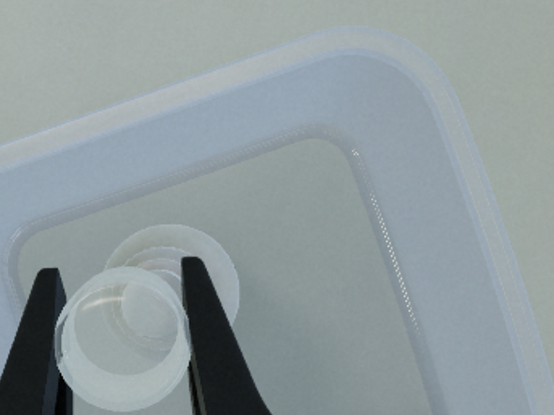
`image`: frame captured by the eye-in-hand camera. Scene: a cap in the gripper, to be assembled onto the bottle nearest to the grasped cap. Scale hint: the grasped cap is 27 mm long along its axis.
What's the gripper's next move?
Swing the cap's rear end 5 degrees to the left and 3 degrees toward the top of the picture, pivoting on its leading end. Move the cap 4.2 mm to the right and 3.1 mm toward the top of the picture. Then guide it straight on.
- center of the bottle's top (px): (154, 304)
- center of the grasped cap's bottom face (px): (126, 324)
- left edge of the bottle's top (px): (120, 304)
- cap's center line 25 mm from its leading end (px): (122, 344)
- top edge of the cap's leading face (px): (126, 266)
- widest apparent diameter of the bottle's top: 69 px
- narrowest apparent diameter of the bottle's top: 66 px
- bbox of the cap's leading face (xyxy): [68, 266, 184, 380]

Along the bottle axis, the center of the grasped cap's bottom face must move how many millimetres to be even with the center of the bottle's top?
Hard to tell from nearly end-on: probably 5 to 22 mm. A side view would help.
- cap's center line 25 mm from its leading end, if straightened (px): (108, 336)
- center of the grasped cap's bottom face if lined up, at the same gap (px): (149, 307)
